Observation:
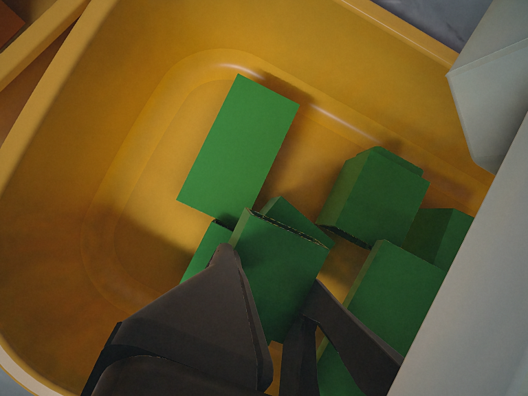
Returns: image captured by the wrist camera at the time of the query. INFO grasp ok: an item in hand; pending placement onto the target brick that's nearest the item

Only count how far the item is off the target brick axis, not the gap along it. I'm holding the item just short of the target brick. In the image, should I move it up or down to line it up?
down
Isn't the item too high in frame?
Yes
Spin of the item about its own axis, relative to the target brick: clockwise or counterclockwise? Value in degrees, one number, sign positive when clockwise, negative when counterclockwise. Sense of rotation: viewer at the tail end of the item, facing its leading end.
-2
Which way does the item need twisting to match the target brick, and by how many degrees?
Clockwise, 2°
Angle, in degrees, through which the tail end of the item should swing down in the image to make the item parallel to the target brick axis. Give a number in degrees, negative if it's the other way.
-10
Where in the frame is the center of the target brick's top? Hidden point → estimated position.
[224, 279]
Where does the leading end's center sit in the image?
[260, 266]
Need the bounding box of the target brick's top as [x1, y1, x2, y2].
[167, 220, 279, 338]
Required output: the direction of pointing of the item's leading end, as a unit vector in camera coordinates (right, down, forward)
[-0.18, -0.14, 0.97]
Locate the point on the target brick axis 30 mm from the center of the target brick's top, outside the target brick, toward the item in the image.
[224, 298]
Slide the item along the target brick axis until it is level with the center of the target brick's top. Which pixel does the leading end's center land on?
[257, 262]
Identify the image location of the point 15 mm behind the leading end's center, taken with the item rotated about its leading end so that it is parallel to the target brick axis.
[264, 273]
